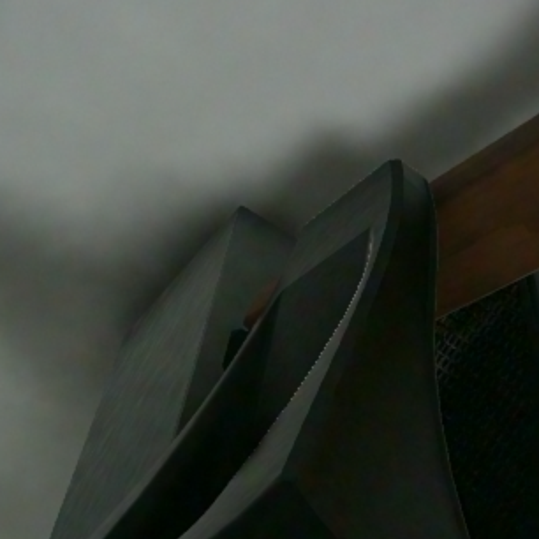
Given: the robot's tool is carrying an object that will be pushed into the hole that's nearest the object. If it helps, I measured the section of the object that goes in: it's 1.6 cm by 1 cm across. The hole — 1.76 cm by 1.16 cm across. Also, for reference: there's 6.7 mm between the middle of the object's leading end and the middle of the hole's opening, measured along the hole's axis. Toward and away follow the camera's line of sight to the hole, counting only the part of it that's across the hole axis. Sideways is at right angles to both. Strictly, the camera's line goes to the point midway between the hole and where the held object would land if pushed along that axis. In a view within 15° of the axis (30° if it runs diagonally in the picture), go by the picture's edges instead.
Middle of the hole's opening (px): [269, 372]
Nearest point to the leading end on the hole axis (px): [291, 353]
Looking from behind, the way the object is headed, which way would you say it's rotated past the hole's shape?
Clockwise.
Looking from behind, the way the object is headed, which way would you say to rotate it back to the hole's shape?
Counterclockwise.
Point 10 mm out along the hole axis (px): [302, 343]
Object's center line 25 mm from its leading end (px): [385, 279]
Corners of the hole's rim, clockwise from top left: [233, 323], [315, 370], [306, 422], [219, 374]
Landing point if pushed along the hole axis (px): [259, 357]
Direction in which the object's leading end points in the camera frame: [-0.59, 0.37, 0.71]
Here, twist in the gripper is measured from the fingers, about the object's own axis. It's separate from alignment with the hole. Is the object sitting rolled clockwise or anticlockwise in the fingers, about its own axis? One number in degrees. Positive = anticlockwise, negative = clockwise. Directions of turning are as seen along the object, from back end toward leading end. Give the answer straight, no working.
-12
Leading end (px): [280, 337]
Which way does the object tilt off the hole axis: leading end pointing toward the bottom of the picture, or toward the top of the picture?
Up
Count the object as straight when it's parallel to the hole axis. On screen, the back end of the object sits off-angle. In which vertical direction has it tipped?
Down
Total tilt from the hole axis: 10°
